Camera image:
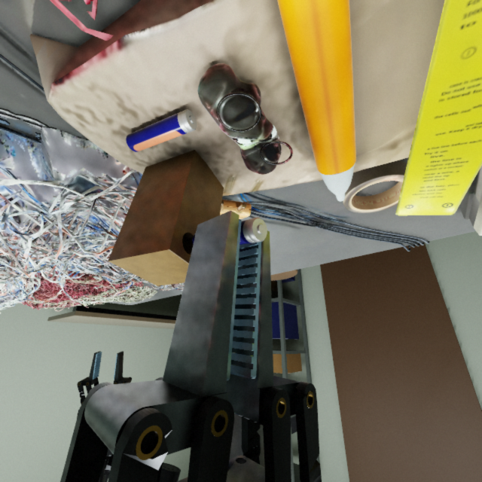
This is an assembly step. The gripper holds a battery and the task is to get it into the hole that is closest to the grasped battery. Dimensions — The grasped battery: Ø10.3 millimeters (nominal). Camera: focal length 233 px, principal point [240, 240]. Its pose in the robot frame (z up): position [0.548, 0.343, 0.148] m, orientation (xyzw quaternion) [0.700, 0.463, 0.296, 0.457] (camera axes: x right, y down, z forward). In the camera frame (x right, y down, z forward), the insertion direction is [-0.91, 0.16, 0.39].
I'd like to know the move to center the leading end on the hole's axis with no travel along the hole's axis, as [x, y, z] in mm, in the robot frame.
[-0.5, 0.0, 0.3]

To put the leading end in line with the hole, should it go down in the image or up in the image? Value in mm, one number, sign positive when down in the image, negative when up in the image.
0.1

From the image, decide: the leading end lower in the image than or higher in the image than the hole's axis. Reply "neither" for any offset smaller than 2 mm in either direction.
neither

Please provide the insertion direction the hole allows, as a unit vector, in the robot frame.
[0.03, -1.00, 0.00]

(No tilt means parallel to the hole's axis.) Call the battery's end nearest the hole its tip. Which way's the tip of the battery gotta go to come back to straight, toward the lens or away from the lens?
Toward

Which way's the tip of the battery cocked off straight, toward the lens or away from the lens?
Away
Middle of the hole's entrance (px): [189, 243]
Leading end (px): [199, 241]
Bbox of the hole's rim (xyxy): [182, 232, 196, 254]
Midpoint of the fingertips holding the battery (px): [233, 235]
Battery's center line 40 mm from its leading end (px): [253, 230]
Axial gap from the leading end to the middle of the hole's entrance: 6.3 mm
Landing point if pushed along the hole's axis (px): [190, 243]
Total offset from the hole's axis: 0.6 mm
